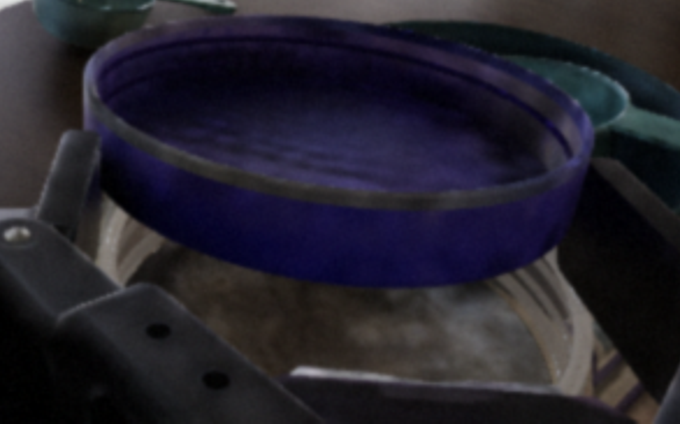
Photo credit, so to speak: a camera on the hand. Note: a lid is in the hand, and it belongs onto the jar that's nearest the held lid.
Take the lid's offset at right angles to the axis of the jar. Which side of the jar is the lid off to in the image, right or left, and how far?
Left, 6.6 mm
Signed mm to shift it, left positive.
-6.6 mm
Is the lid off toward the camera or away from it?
away
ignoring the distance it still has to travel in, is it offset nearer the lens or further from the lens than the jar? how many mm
further from the lens, 9.9 mm
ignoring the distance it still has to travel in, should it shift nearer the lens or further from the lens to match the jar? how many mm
nearer the lens, 9.9 mm
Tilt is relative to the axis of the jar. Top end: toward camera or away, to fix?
toward
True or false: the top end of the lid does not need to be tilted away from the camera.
True
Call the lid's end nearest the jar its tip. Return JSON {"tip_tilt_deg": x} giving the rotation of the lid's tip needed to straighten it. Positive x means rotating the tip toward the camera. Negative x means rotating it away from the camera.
{"tip_tilt_deg": -8.6}
